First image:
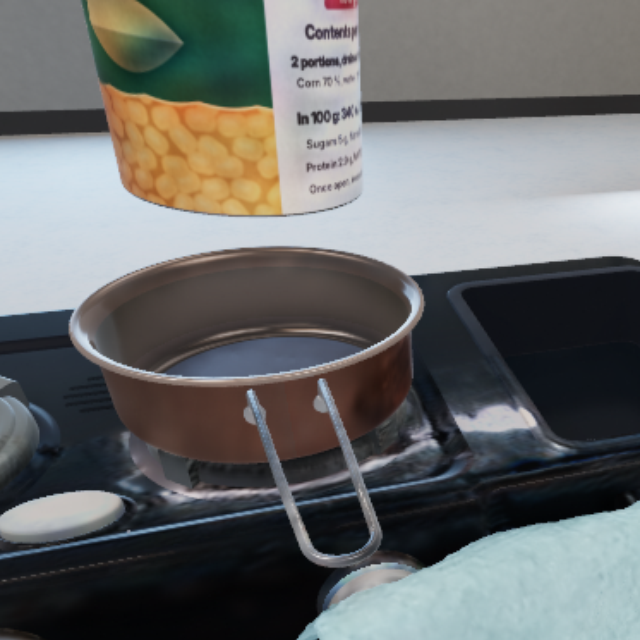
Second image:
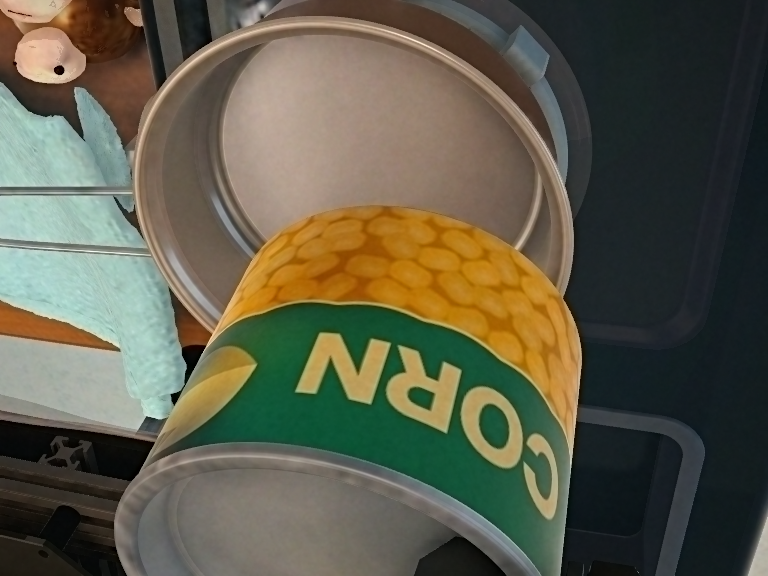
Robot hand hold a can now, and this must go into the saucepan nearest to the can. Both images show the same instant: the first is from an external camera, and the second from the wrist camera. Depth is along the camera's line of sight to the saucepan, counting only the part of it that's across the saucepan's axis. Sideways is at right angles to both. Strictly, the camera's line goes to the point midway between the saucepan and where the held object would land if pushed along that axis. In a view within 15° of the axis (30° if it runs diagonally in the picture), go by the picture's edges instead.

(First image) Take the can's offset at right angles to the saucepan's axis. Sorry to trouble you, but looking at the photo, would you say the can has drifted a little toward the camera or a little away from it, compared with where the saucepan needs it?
away

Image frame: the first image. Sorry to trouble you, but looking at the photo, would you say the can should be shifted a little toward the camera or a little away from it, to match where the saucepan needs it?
toward

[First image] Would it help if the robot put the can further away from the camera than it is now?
No

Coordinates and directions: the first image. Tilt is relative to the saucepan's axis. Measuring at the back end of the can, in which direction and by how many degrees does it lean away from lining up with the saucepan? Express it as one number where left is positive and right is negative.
-4°

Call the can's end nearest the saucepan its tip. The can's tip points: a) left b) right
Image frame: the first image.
a

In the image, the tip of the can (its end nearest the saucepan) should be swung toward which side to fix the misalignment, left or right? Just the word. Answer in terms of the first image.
right

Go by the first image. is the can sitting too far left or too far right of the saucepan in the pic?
too far right

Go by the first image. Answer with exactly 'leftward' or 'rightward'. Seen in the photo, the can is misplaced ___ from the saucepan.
rightward
